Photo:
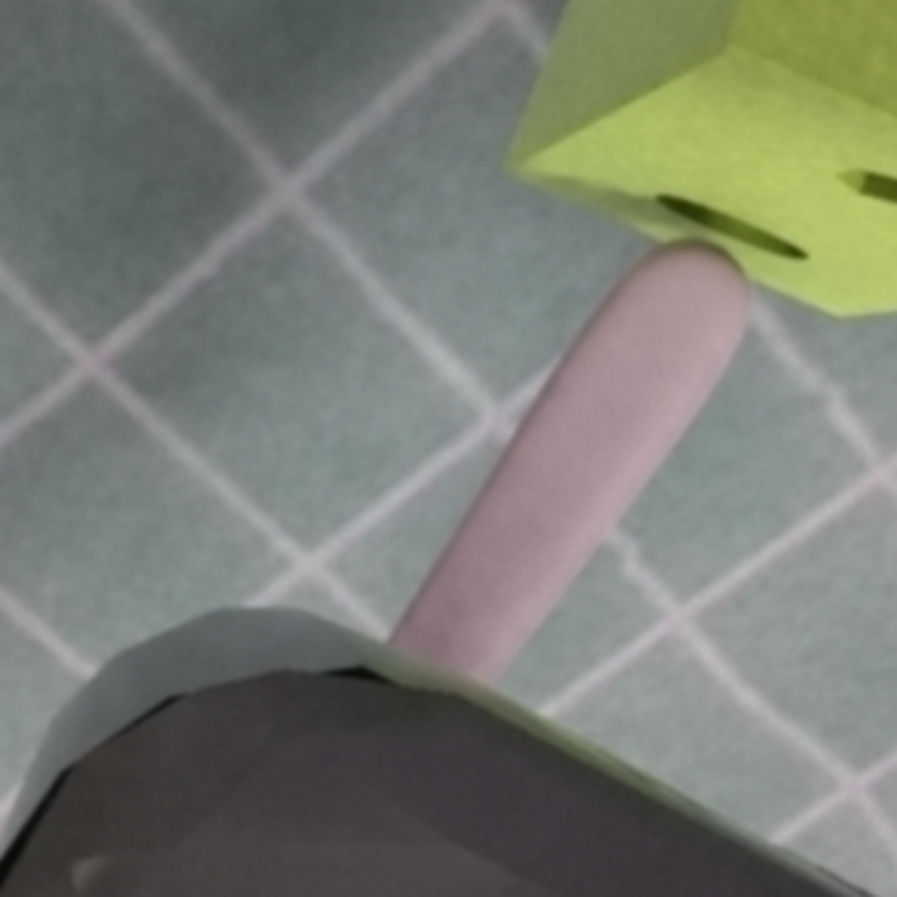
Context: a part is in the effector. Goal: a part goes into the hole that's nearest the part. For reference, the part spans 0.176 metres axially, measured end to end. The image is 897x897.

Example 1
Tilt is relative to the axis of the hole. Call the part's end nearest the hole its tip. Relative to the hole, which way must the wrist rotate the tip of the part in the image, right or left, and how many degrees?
Left, 14 degrees
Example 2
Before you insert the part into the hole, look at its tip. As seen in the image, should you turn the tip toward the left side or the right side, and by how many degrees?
The left side, 14 degrees
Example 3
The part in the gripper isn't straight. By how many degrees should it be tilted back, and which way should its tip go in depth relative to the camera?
15°, tip away from the camera
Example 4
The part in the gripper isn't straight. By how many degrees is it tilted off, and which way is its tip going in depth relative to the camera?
15°, tip toward the camera
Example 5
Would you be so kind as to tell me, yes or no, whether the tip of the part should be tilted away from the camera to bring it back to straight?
Yes
